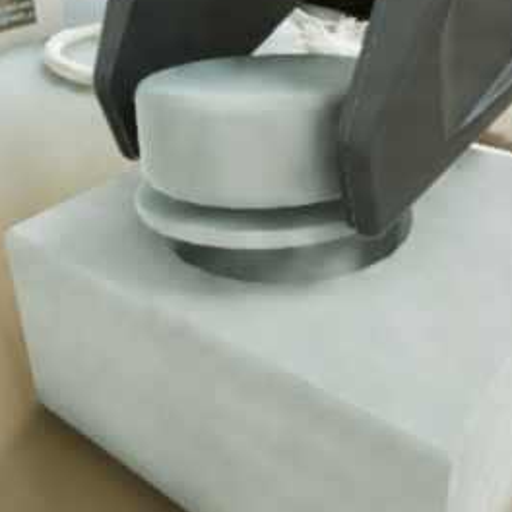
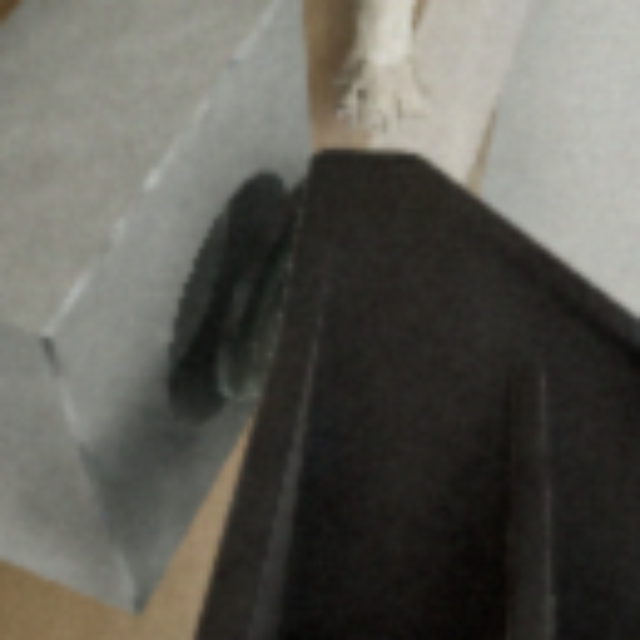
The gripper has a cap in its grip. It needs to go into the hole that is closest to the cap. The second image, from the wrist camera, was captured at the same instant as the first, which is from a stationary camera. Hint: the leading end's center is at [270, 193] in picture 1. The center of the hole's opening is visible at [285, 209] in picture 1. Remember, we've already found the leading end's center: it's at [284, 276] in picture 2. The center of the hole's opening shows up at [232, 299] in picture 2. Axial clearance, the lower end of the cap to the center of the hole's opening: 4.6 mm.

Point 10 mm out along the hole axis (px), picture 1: [284, 135]
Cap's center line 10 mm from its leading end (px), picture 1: [266, 108]
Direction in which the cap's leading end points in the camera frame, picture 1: [0.05, 0.96, 0.29]
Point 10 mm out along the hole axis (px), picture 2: [311, 325]
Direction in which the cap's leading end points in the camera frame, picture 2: [-0.89, -0.38, 0.26]
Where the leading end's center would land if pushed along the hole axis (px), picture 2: [249, 264]
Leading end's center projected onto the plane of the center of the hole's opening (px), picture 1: [270, 228]
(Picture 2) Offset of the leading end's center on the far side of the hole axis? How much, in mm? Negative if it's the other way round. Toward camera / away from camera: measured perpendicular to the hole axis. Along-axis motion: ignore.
2
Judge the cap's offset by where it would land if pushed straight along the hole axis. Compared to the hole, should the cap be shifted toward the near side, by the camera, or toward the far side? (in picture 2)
Toward the near side, 2 mm.
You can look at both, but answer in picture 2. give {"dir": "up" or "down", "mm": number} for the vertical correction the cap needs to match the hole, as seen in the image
{"dir": "down", "mm": 5}
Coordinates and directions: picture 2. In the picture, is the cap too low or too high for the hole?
It's too high in the picture.
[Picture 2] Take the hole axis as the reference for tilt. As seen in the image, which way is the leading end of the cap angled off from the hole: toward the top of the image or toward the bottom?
top
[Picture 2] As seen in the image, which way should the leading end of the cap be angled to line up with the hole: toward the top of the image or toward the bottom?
bottom
